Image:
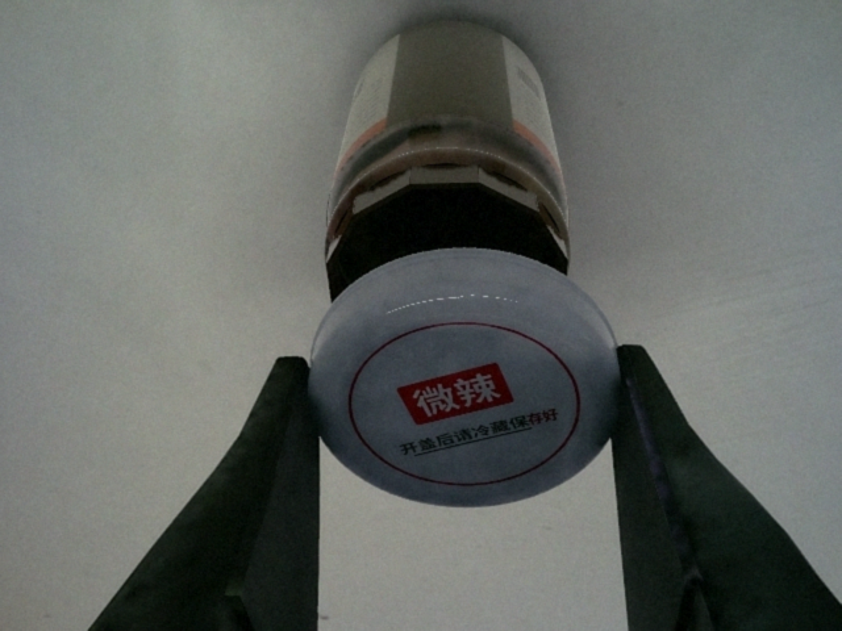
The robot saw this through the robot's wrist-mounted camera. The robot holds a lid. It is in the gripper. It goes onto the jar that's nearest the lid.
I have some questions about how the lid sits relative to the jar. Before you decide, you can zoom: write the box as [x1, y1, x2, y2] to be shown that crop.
[150, 70, 670, 590]
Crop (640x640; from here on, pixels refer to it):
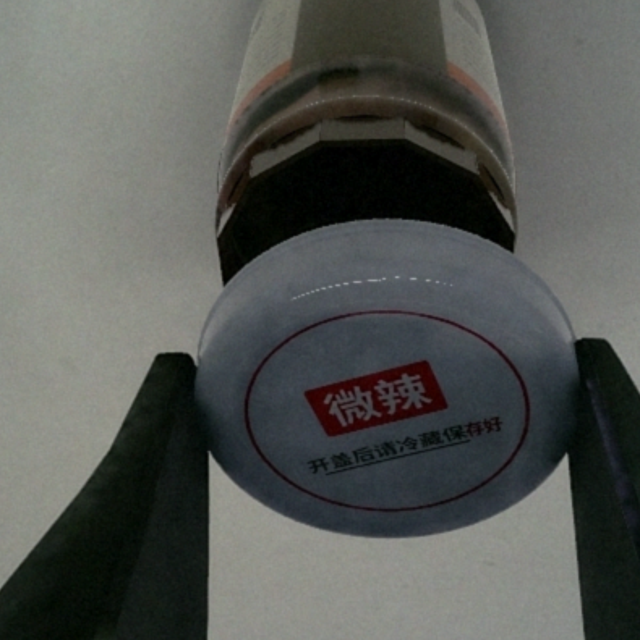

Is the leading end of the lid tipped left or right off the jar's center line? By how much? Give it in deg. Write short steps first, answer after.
Leading end at (386, 372)
10 mm back along its center line: (386, 415)
If it were straight, that would be at (386, 414)
The difference has a component of 0.7 px left
At about 6.3 px/mm, that's 0.7 / 6.3 = 0.1 mm
Its rear end leans asin(0.1 / 10) = 1° that way, so its leading end points right
Answer: 1° right

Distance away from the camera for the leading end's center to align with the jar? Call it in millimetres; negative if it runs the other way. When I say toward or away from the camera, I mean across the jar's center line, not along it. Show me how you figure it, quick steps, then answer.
Leading end at (386, 372), jar at (365, 269)
Gap along the axis ≈ 26.2 mm
Pushed straight on, it lands at (384, 280)
Its miss has a component of 10.8 px away from the camera
Scale that way ≈ 4.32 px/mm
Offset = 10.8 / 4.32 = 2.5 mm
Answer: -2.5

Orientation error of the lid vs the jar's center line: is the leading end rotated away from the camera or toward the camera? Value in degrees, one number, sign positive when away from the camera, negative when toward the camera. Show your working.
If it were straight, the lid would be seen about 42° from end-on
It's seen about 43° from end-on
Its rear end leans 43 - 42 = 1° away from the camera, so its leading end points toward the camera
Answer: -1

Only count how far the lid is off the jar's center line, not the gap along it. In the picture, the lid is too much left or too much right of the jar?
Too much right

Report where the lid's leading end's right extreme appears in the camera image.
(576, 373)

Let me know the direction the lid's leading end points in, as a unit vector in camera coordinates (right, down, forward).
[0.04, -0.63, 0.78]

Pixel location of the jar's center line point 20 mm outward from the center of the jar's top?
(365, 337)

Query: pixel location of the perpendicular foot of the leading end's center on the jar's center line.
(365, 361)
